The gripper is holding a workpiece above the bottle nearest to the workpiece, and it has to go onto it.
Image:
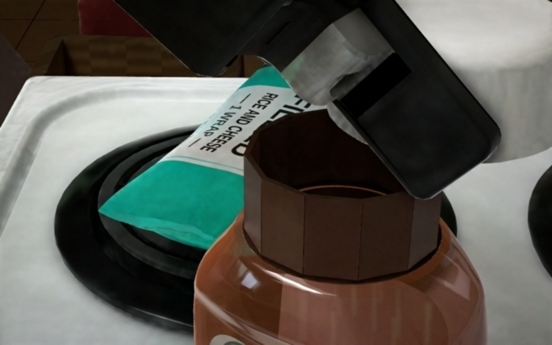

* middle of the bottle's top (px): (345, 150)
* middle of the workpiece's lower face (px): (445, 109)
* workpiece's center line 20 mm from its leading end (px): (454, 25)
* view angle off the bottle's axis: 62 degrees
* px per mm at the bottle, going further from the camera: 2.0
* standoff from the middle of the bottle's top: 12.1 mm
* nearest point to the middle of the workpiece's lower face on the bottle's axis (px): (348, 103)
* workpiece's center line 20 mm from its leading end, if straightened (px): (454, 26)
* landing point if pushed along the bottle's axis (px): (440, 157)
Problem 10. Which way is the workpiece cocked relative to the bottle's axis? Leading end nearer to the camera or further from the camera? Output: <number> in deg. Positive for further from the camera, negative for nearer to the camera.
-1
